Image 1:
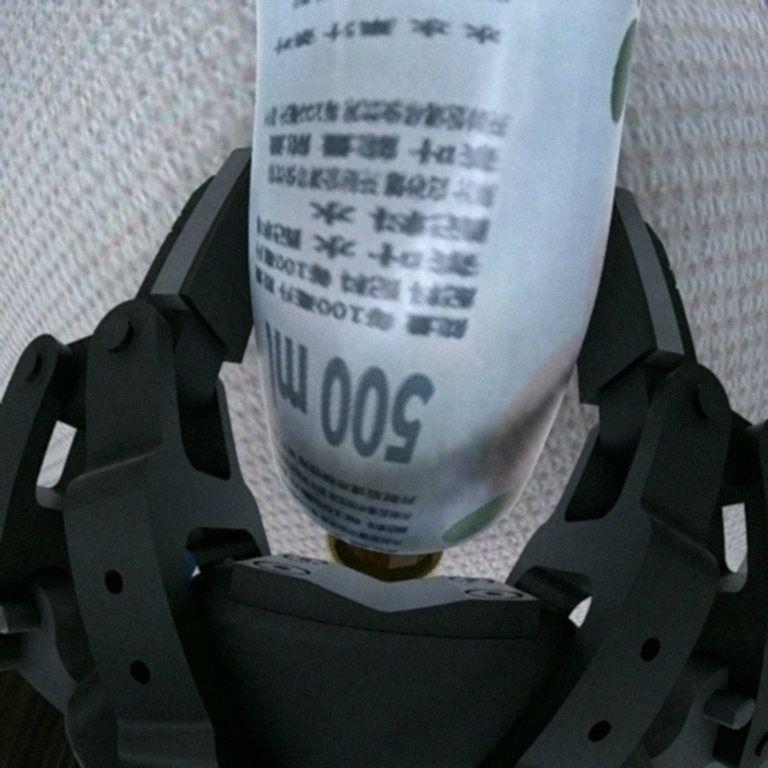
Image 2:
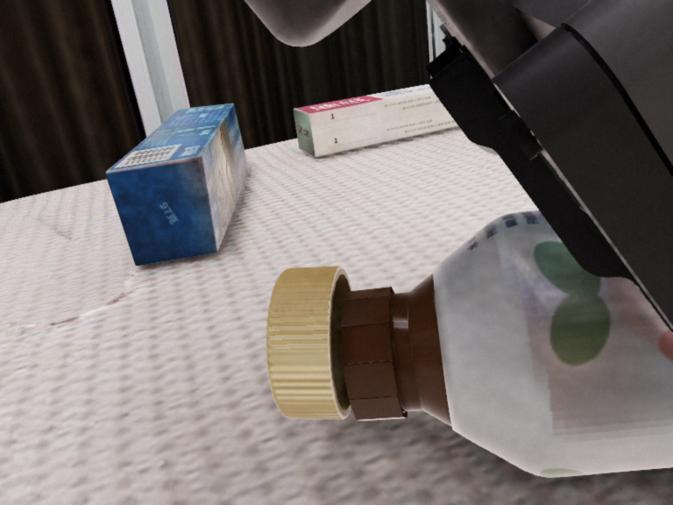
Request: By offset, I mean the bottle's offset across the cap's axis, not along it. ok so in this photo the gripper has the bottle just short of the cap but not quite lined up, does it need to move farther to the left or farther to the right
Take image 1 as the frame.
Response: farther to the left
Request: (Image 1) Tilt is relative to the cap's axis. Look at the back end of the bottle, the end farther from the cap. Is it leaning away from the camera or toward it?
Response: Toward it
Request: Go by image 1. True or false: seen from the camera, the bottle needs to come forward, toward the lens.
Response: True
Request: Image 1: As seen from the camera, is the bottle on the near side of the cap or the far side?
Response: far
